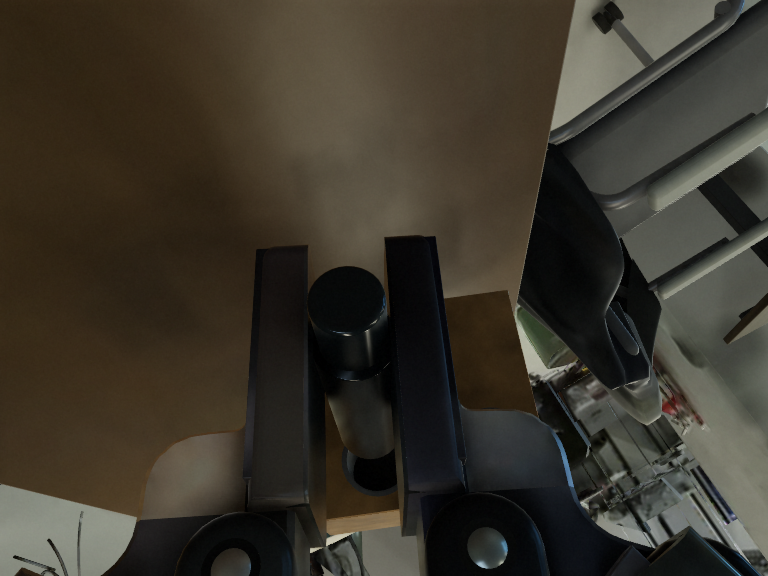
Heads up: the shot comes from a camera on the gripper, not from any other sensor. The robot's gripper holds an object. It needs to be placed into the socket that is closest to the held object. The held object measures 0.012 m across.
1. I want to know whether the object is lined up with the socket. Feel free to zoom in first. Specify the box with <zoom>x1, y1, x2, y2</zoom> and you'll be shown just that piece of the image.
<zoom>270, 320, 480, 530</zoom>
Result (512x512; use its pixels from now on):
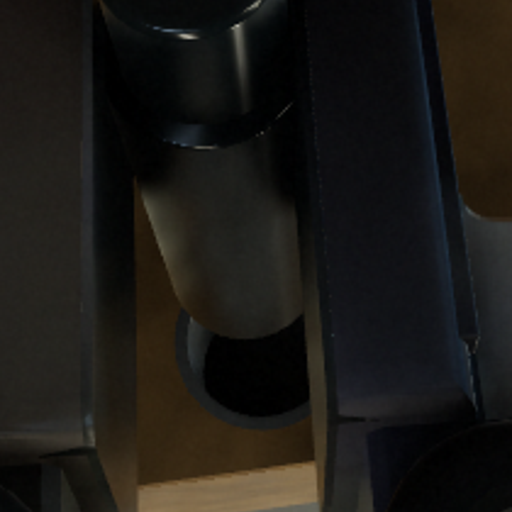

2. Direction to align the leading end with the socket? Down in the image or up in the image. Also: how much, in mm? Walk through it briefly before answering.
Leading end at (246, 264), socket at (262, 338)
Gap along the axis ≈ 17.3 mm
Pushed straight in, it lands at (260, 314)
Its miss has a component of 23.5 px up in the image
Scale that way ≈ 11.29 px/mm
Offset = 23.5 / 11.29 = 2.1 mm
Final answer: Down, 2.1 mm

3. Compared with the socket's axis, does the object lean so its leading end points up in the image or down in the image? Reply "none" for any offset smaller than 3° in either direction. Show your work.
Leading end at (246, 264)
30 mm back along its center line: (219, 128)
If it were straight, that would be at (208, 140)
The difference has a component of 11.8 px up in the image
At about 15.2 px/mm, that's 11.8 / 15.2 = 0.8 mm
Its rear end leans asin(0.8 / 30) = 2° that way, so its leading end points down in the image
Final answer: none

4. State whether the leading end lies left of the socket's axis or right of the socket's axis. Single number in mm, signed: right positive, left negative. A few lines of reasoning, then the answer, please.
Leading end at (246, 264), socket at (262, 338)
Gap along the axis ≈ 17.3 mm
Pushed straight in, it lands at (260, 314)
Its miss has a component of 1.7 px left
Scale that way ≈ 11.16 px/mm
Offset = 1.7 / 11.16 = 0.2 mm
Final answer: -0.2

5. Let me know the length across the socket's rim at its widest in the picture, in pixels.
154 px

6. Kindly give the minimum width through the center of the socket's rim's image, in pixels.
149 px

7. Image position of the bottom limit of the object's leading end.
(245, 340)

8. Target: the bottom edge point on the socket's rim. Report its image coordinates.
(262, 416)

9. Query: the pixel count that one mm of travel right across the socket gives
11.2

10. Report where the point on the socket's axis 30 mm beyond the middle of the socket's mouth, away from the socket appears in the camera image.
(234, 247)

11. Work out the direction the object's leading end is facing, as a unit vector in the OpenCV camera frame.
[0.04, 0.48, 0.88]

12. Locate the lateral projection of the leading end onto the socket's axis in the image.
(247, 290)
